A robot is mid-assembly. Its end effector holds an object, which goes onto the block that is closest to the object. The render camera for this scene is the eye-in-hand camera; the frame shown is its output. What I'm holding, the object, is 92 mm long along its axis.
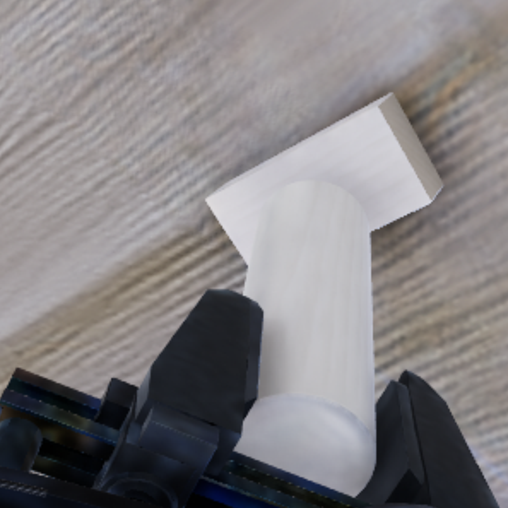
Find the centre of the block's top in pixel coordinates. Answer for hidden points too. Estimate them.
[314, 201]

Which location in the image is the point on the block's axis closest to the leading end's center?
[294, 220]

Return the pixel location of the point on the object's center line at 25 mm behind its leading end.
[309, 279]

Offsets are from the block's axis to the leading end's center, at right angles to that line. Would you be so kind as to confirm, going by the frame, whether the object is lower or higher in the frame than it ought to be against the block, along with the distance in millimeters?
Lower, 3.0 mm

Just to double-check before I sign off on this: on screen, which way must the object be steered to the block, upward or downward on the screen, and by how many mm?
Upward, 3.0 mm

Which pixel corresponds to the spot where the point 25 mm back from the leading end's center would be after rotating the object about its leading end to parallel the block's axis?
[276, 271]

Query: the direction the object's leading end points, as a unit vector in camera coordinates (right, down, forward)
[-0.07, -0.56, 0.82]

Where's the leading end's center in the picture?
[313, 232]

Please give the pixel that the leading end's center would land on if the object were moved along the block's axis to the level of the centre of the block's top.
[332, 213]

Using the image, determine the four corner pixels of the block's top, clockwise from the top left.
[203, 199], [376, 104], [432, 203], [259, 285]

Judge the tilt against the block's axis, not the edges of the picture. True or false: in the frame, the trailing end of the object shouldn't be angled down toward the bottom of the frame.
True

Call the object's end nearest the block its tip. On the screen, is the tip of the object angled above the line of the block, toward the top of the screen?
Yes

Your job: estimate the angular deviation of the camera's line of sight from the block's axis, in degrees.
30
